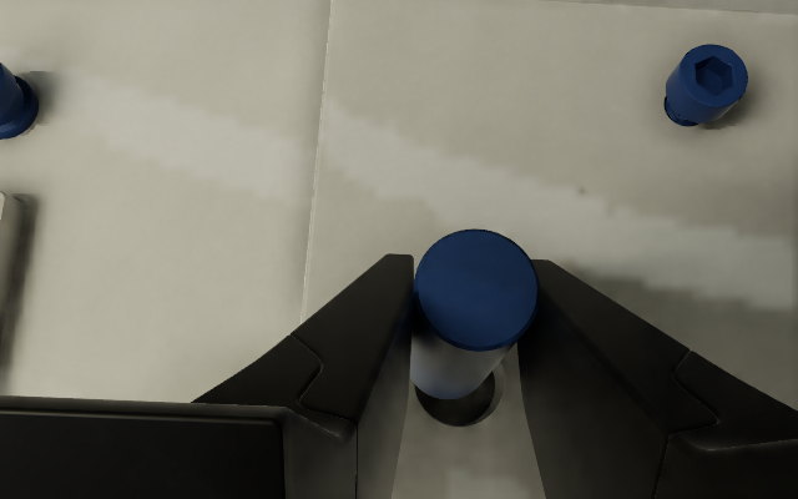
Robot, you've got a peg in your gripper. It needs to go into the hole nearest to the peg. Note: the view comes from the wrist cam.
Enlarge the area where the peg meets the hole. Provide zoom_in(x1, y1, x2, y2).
zoom_in(300, 240, 550, 490)
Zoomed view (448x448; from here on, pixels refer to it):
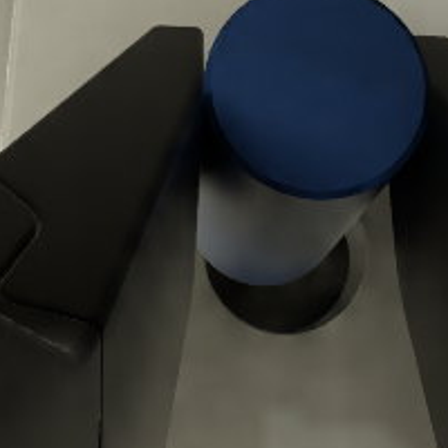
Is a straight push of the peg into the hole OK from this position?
Not yet. Swing the peg's back end 4.9° toward the bottom of the picture, pivoting on its leading end. Shift the peg 2.4 mm to the right and 4.2 mm toward the bottom of the picture. Then guide it straight in.
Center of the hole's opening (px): x=285, y=250
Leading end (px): x=262, y=209
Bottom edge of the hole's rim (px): x=286, y=333
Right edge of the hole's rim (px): x=366, y=250
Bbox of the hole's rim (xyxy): [205, 171, 365, 332]
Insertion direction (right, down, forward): [0.00, 0.23, 0.97]
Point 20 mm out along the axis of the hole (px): x=302, y=237
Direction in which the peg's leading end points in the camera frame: [-0.02, 0.31, 0.95]
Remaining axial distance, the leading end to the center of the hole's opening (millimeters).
Unclear from nearly end-on: about 0 to 5 mm. A look from the side would settle it.
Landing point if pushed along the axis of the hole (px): x=262, y=210
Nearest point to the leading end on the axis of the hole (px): x=286, y=250
